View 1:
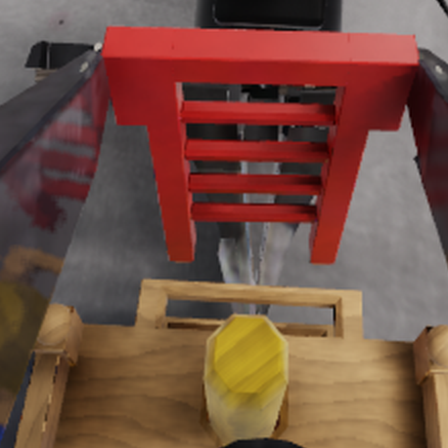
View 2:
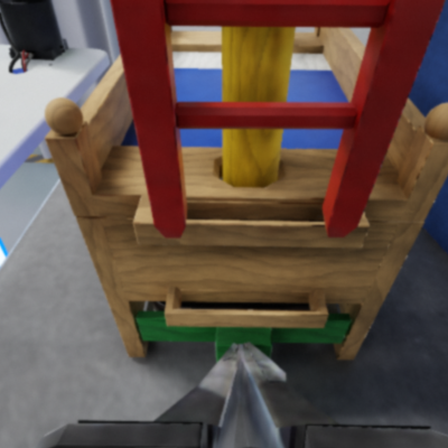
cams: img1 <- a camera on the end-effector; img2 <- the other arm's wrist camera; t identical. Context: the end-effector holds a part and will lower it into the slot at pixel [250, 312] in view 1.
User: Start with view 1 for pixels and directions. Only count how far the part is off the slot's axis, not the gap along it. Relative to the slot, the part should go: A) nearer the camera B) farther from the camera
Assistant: A
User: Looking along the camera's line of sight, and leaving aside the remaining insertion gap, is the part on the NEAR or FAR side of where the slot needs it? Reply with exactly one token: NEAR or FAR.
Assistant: FAR
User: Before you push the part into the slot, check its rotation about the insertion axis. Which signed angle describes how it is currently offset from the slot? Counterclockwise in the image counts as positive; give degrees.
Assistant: +1.8°
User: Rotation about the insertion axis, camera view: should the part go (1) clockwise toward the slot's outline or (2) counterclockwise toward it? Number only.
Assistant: 1
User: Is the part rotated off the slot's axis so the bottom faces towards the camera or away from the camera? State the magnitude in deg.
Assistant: 3.0° towards
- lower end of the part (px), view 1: [251, 256]
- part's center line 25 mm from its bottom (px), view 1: [253, 219]
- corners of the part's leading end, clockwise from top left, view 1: [175, 246], [327, 249], [328, 266], [173, 263]
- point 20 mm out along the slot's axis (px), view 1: [251, 290]
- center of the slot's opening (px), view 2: [250, 207]
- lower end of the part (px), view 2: [254, 232]
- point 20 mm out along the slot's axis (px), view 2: [254, 138]
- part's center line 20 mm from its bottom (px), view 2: [261, 159]
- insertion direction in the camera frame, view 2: [-0.01, 0.69, 0.72]
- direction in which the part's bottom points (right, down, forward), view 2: [-0.01, 0.65, 0.76]
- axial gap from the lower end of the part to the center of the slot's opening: 3 mm
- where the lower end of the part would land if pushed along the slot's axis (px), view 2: [253, 241]
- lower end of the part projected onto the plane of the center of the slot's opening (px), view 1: [251, 259]
